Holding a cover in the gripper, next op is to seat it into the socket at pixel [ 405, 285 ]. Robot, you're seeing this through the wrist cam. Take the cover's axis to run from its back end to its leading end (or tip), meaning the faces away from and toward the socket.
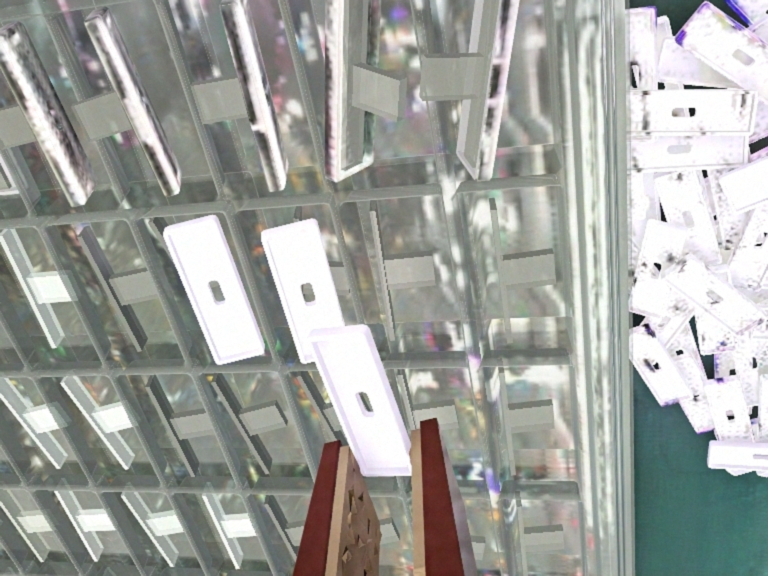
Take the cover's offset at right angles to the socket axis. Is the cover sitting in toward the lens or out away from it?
out

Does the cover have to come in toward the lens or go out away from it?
in

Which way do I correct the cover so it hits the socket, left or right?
right

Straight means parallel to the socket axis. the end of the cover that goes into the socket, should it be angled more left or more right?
left

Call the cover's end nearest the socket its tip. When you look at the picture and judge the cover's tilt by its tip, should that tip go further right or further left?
The tip should go further left.

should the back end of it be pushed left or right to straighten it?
right

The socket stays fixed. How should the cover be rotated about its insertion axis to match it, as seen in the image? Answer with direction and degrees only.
clockwise 6 degrees
